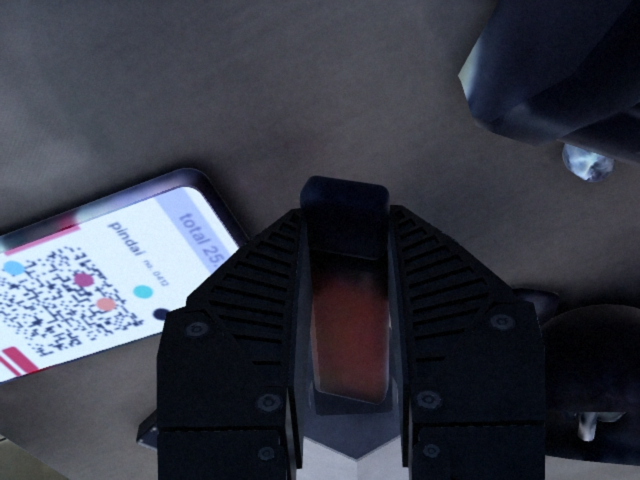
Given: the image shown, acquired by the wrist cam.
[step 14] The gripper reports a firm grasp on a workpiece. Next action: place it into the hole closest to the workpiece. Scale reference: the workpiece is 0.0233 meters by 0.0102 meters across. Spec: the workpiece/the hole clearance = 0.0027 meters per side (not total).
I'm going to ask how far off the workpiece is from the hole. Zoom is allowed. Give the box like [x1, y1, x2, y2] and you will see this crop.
[230, 130, 560, 460]
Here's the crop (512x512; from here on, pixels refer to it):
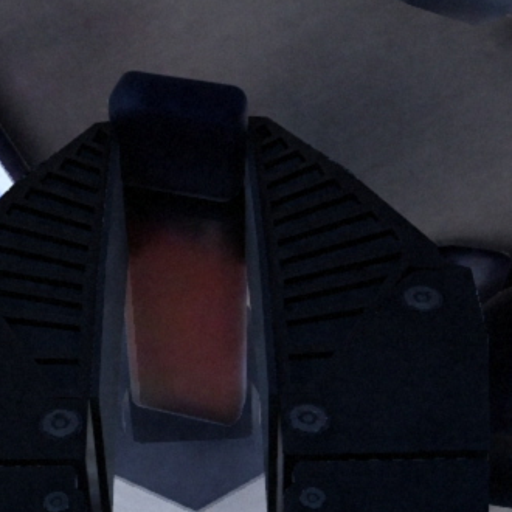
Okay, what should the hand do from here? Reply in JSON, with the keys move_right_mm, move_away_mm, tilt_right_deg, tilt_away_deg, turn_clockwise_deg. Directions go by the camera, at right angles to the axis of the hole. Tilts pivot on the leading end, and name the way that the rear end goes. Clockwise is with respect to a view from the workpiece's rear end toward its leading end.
{"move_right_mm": 0.4, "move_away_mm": -0.2, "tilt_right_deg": -1, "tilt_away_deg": -1, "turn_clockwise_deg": -18}
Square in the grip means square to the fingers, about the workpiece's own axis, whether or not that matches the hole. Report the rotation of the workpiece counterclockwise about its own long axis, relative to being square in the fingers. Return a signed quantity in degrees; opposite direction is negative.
-17
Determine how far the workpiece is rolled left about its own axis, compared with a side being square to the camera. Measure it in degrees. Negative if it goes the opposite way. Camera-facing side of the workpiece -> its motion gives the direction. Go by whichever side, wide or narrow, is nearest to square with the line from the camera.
18
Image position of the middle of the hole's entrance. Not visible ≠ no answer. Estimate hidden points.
(190, 409)
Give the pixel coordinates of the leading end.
(188, 403)
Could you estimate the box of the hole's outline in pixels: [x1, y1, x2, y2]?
[122, 377, 260, 443]
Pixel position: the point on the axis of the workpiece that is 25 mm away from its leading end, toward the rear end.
(185, 322)
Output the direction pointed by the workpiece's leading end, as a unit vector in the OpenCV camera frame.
[0.05, 0.75, 0.66]
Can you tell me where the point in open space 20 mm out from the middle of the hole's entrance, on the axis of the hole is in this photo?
(187, 347)
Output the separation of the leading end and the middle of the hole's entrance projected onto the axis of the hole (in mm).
1.9
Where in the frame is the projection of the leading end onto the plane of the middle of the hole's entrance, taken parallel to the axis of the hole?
(188, 408)
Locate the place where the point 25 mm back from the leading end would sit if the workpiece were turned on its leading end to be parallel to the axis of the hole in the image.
(183, 323)
